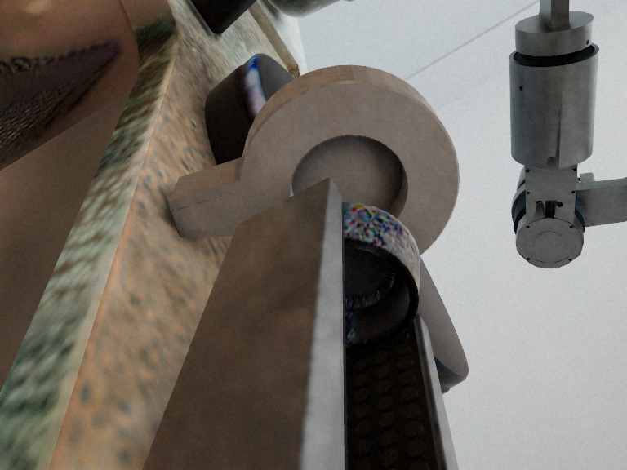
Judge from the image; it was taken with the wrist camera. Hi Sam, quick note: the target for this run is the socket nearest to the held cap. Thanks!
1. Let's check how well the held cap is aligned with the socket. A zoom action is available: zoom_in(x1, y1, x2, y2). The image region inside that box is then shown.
zoom_in(150, 50, 450, 350)
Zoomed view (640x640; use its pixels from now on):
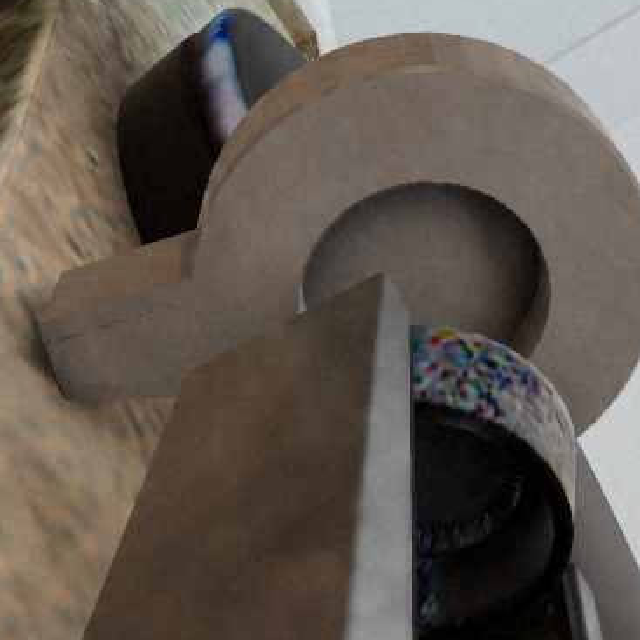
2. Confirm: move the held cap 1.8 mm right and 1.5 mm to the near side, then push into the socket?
No. Swing the held cap's tail end 11° right and 5° to the near side, pivoting on its leading end. Then make that move, and push it straight in.
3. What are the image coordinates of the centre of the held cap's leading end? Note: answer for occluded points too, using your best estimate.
(429, 441)
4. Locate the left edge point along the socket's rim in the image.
(298, 322)
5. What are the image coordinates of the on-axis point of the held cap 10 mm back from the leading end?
(419, 506)
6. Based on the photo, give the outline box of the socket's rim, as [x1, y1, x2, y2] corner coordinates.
[299, 181, 550, 412]
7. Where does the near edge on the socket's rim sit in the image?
(406, 183)
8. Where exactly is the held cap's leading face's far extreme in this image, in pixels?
(449, 550)
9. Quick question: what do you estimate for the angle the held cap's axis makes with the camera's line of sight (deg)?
38°
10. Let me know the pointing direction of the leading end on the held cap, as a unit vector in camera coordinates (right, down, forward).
[0.15, -0.58, 0.80]
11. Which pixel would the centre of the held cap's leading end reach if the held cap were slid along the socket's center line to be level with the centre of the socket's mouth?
(411, 315)
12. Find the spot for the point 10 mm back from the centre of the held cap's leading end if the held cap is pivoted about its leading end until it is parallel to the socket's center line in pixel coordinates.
(437, 498)
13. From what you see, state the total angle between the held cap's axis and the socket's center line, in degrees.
12°
